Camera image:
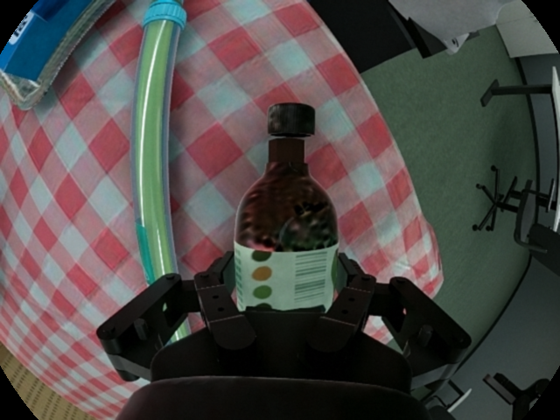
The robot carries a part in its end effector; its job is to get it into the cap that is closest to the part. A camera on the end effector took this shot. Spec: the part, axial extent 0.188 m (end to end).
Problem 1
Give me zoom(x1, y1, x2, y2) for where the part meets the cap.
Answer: zoom(230, 80, 380, 230)
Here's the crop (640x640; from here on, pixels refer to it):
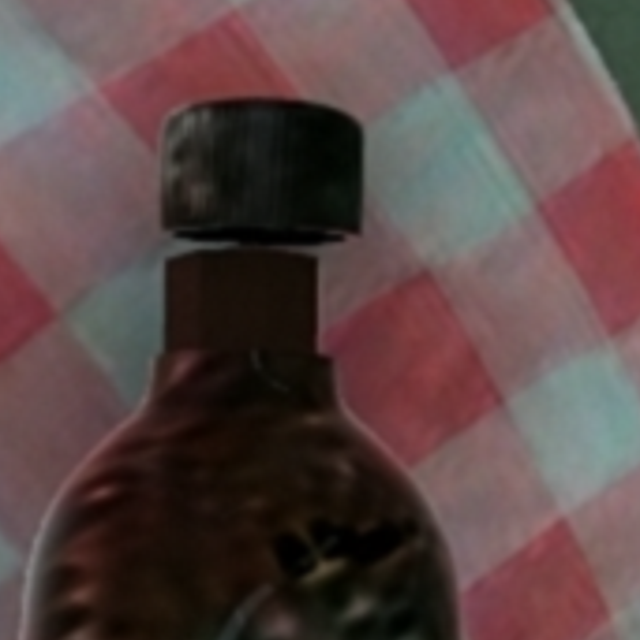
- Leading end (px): [244, 263]
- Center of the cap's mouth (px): [260, 236]
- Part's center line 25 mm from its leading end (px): [243, 433]
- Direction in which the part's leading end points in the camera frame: [0.01, -0.99, -0.10]
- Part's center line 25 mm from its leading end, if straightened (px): [241, 432]
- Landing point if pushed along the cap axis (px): [244, 239]
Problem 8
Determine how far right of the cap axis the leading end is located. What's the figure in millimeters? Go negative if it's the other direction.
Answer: -2
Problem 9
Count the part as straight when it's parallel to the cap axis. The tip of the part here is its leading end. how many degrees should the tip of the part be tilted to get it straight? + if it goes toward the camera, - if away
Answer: +8°
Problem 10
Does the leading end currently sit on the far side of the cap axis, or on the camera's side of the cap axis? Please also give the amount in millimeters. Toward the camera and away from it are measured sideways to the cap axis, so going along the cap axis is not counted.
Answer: Hard to tell from this view: probably between 3 mm to the camera's side and 20 mm to the far side. A closer look or another angle would help.
